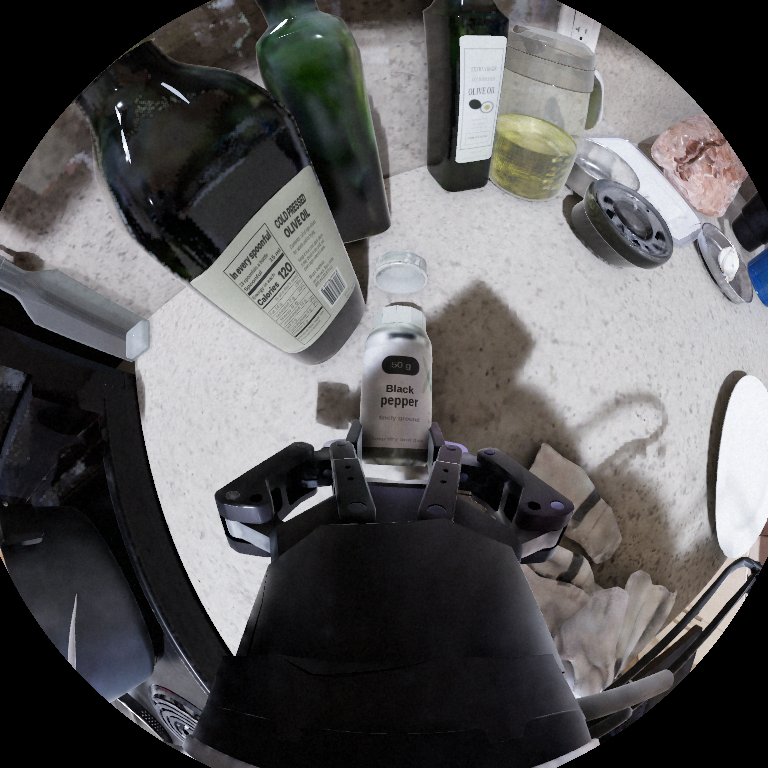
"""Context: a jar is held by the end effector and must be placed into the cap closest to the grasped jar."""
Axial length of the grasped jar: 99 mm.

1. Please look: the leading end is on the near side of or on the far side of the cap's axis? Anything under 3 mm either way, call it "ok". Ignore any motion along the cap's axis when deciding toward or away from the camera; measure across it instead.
Near side
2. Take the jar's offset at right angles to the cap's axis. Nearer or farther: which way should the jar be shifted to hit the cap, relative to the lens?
Farther
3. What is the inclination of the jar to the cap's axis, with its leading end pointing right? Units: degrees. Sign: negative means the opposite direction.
0
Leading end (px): (399, 318)
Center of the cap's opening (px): (400, 279)
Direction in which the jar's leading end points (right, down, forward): [0.05, -0.96, 0.26]
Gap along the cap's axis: 36.6 mm
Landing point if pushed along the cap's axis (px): (400, 276)
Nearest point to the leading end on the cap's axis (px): (398, 321)
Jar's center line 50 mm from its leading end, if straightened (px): (396, 388)
